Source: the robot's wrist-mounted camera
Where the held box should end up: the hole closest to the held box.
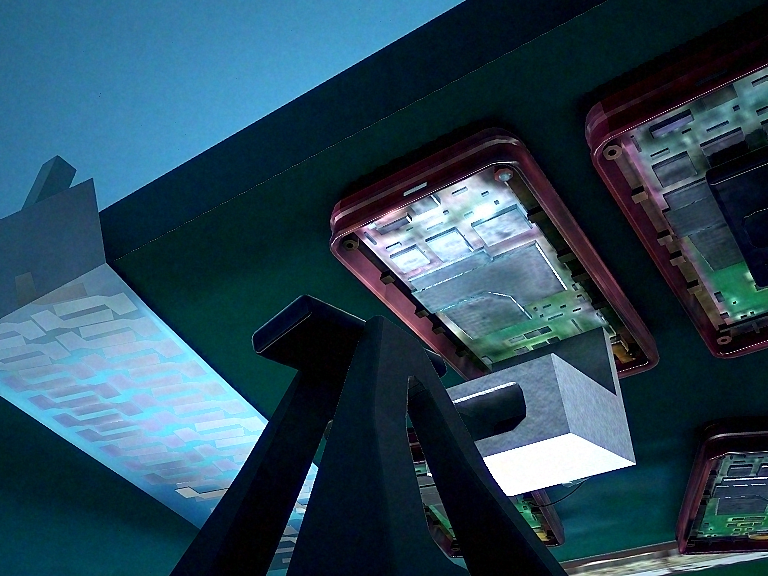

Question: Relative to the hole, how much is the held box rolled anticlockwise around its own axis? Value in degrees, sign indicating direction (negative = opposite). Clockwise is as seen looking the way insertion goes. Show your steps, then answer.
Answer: Across its leading end, its midline runs from (396, 398) to (448, 364)
Matched to the hole, that would run from (395, 392) to (449, 370)
So it's rolled about 12° anticlockwise
Answer: 12
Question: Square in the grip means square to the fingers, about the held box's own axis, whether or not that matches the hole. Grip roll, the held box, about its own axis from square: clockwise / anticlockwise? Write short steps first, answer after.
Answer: Across its leading end, its midline runs from (396, 398) to (448, 364)
Square in the fingers, that would run from (395, 395) to (449, 367)
So it's rolled about 6° anticlockwise
Answer: Anticlockwise
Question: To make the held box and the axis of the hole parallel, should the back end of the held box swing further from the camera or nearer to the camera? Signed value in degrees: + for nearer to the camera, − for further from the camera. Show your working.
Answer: If it were straight, the held box would be seen about 34° from end-on
It's seen about 40° from end-on
Its back end leans 40 - 34 = 6° further from the camera, so its leading end points nearer to the camera
Answer: 6
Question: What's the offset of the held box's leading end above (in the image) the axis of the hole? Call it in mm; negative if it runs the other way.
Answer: 1.1
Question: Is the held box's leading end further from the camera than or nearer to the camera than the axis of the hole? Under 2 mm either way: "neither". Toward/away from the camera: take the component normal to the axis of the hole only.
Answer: Further
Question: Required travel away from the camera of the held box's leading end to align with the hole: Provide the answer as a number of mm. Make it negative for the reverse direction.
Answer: -9.0
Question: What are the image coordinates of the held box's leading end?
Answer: (421, 381)
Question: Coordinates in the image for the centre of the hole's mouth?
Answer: (485, 414)
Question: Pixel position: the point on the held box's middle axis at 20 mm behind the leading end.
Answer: (366, 359)
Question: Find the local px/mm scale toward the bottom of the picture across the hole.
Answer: 4.2
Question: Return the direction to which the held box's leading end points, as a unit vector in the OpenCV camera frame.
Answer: [0.63, 0.33, 0.70]
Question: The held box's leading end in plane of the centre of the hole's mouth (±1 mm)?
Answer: No
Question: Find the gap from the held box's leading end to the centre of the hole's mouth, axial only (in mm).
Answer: 17.4
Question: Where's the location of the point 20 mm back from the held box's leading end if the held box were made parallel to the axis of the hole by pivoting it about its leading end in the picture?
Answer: (373, 360)
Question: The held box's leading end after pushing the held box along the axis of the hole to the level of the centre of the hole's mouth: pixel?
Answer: (457, 397)
